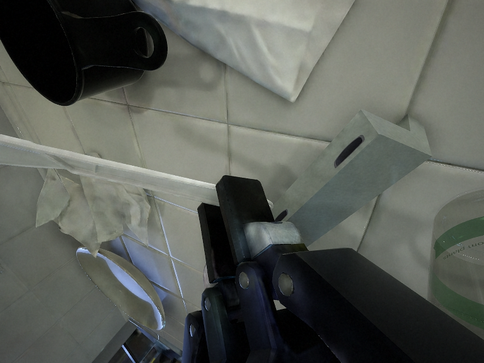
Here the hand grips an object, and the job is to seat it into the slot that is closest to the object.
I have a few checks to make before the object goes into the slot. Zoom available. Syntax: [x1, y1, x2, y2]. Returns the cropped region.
[180, 150, 330, 300]
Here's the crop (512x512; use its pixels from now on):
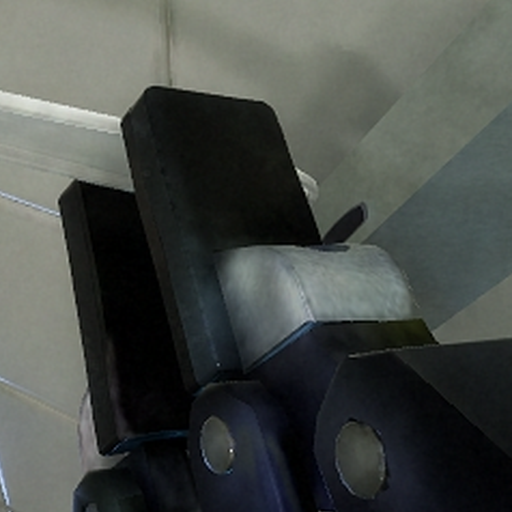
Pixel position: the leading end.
(314, 197)
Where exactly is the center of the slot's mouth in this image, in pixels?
(338, 234)
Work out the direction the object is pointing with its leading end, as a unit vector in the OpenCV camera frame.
[0.85, 0.23, 0.48]
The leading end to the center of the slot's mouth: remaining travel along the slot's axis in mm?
9 mm
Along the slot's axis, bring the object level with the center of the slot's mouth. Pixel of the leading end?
(361, 207)
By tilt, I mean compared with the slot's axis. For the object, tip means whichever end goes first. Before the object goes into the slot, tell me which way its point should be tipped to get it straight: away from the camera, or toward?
Toward
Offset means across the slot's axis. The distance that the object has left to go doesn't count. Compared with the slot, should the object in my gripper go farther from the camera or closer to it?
It should go farther from the camera.
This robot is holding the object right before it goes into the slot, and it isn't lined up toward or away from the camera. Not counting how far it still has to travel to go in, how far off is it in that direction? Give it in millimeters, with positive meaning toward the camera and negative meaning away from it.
+5 mm
